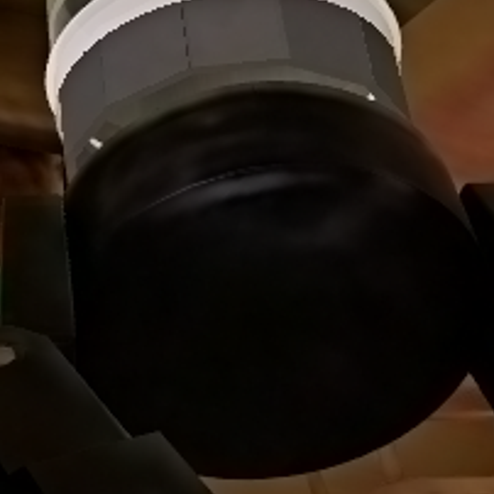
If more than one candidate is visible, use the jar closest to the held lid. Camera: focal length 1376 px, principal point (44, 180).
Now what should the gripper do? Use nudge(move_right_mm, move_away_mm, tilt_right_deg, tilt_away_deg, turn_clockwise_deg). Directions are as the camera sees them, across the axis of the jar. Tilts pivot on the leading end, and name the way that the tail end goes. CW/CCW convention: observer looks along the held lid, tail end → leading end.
nudge(-0.4, 0.1, -3, 18, 0)
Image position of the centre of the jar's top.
(236, 168)
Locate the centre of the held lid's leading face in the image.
(252, 250)
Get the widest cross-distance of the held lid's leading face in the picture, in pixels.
415
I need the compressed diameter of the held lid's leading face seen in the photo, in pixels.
307
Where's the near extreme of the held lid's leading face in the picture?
(222, 83)
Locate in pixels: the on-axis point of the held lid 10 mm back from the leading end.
(265, 304)
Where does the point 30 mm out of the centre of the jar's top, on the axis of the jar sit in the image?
(268, 377)
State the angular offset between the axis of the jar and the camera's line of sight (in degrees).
56
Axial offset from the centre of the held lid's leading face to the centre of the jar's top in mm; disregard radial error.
13 mm
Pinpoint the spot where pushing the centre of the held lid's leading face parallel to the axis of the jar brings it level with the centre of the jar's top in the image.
(239, 167)
